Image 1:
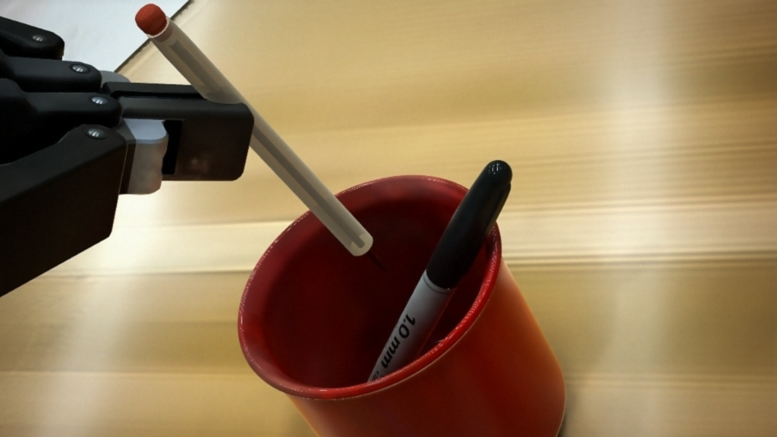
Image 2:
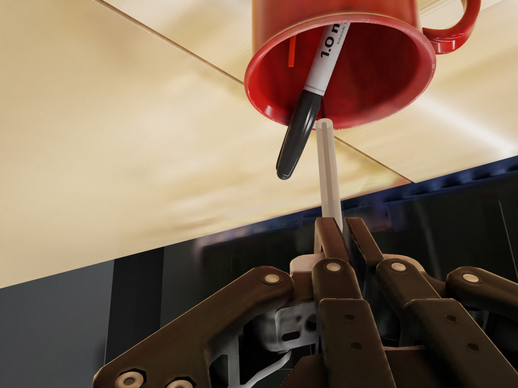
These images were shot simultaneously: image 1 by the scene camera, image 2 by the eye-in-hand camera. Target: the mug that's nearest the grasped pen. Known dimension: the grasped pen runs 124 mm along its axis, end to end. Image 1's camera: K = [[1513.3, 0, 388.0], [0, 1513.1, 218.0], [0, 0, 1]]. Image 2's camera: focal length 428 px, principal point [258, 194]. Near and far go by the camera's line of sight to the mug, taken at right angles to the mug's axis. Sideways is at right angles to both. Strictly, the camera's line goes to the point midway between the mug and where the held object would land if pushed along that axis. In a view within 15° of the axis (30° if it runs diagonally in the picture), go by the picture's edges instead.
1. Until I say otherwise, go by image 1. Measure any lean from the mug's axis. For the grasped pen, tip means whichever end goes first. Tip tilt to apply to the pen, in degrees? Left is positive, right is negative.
+8°

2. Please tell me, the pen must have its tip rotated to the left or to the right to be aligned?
To the left.

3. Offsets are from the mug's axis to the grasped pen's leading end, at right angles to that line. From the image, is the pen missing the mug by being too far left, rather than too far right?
No

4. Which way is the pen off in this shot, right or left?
It's off to the right.

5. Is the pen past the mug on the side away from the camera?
No
